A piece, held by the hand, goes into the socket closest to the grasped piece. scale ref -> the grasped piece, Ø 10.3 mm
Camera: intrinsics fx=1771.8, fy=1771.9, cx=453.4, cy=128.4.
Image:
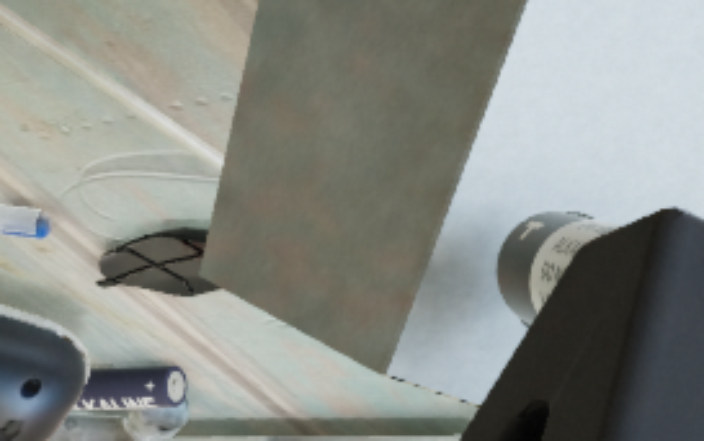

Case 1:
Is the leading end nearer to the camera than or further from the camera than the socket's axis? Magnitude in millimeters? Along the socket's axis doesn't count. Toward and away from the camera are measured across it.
8.6 mm nearer
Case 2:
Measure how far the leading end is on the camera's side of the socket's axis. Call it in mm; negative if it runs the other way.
+8.6
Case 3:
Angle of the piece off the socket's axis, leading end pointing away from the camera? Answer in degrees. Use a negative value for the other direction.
+13
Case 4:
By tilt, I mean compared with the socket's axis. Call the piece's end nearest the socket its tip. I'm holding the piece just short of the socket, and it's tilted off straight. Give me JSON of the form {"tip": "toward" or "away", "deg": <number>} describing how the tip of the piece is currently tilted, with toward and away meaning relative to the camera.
{"tip": "away", "deg": 13}
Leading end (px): x=544, y=267
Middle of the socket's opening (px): x=566, y=276
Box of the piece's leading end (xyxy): [491, 211, 597, 322]
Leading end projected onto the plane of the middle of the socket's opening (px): x=494, y=249
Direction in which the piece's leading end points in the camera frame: [-0.28, -0.03, 0.96]
